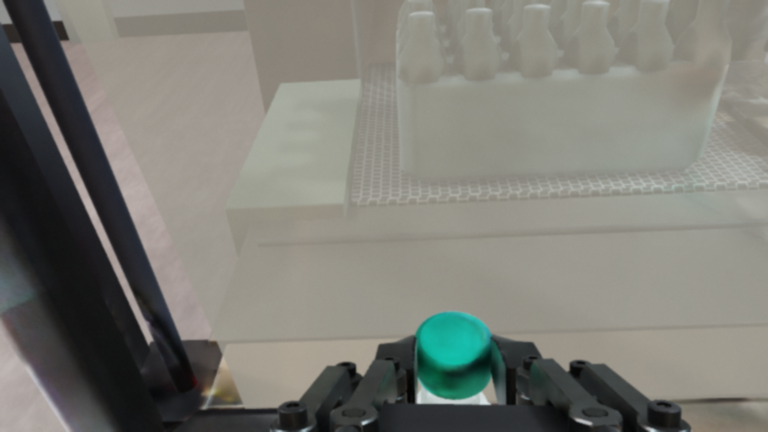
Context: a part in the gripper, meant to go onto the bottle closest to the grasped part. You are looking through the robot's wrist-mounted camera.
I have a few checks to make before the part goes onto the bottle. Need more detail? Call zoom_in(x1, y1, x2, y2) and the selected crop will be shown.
zoom_in(370, 310, 490, 430)
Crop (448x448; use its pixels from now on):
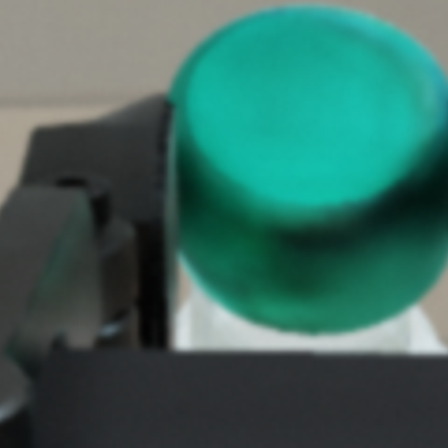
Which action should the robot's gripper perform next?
Tilt the part's top 2 degrees away from the camera, pivoting on its leading end. Then guide it straight on.
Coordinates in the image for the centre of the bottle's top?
(302, 274)
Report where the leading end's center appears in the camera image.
(310, 215)
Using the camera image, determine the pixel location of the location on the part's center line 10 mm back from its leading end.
(311, 153)
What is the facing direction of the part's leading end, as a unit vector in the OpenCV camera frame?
[0.07, 0.80, 0.59]
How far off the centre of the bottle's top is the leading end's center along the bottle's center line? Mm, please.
9.3 mm
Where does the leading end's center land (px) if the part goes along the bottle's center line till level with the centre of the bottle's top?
(310, 272)
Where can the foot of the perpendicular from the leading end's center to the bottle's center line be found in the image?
(302, 216)
